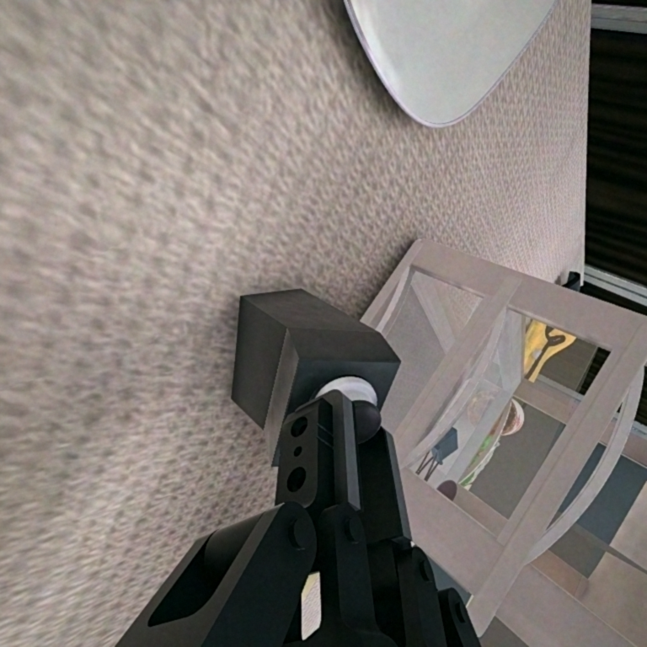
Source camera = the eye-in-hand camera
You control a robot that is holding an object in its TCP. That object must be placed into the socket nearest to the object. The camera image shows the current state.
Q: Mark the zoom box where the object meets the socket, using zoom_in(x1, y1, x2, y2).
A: zoom_in(280, 320, 410, 450)
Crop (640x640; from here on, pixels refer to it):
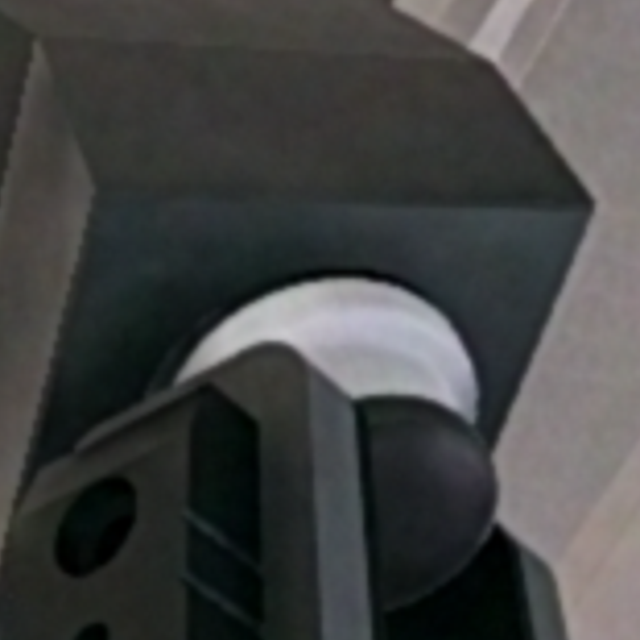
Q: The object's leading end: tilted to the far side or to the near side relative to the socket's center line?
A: Far side
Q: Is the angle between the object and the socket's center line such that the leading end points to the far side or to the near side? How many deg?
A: Far side, 3.8 degrees
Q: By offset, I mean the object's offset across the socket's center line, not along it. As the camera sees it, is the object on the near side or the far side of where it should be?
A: the near side
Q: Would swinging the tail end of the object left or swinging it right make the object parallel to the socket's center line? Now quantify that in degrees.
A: Right, 2.4 degrees
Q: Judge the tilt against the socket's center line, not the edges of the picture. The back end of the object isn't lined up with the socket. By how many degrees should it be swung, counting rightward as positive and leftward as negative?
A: +2.4°
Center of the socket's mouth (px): (298, 399)
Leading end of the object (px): (313, 398)
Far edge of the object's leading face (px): (358, 496)
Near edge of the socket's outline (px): (248, 290)
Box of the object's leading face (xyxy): [162, 272, 461, 514]
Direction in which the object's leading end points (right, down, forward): [-0.22, -0.49, 0.84]
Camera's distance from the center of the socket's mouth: 14.6 cm
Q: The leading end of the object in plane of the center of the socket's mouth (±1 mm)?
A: No
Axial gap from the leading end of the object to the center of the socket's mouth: 4.3 mm
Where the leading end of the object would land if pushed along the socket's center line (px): (295, 358)
